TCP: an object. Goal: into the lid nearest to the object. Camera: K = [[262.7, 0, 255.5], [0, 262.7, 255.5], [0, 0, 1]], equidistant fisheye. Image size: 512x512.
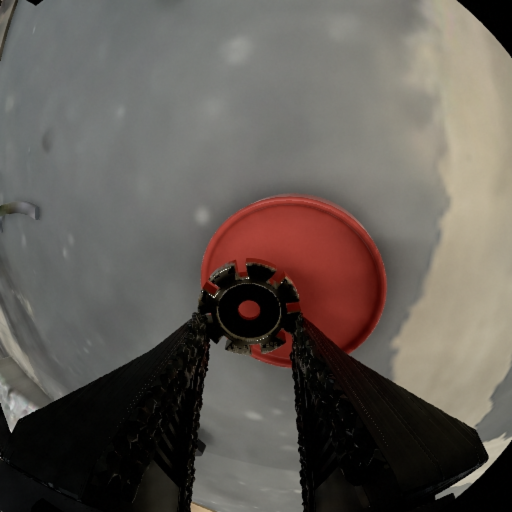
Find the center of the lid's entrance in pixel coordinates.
(289, 296)

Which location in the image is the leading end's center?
(249, 304)

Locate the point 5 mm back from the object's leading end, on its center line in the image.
(249, 310)

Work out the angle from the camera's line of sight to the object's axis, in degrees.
26°

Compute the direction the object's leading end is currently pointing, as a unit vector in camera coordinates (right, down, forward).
[0.01, -0.26, 0.97]

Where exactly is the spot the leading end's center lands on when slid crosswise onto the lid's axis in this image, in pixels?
(279, 327)

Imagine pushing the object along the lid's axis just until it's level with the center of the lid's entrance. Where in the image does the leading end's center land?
(265, 278)

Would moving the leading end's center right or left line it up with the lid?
right

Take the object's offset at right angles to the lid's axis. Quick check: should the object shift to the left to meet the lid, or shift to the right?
It should shift to the right.

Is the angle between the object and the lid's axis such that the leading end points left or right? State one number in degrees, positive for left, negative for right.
12

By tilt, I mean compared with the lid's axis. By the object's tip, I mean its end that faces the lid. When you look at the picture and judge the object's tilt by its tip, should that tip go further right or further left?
The tip should go further right.

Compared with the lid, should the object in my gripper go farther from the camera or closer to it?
It should go farther from the camera.

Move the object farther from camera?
Yes

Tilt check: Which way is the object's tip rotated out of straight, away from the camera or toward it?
The tip is rotated 9° away from the camera.

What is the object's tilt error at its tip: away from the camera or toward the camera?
The tip is off by 9° away from the camera.

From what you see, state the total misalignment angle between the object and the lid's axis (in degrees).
14°
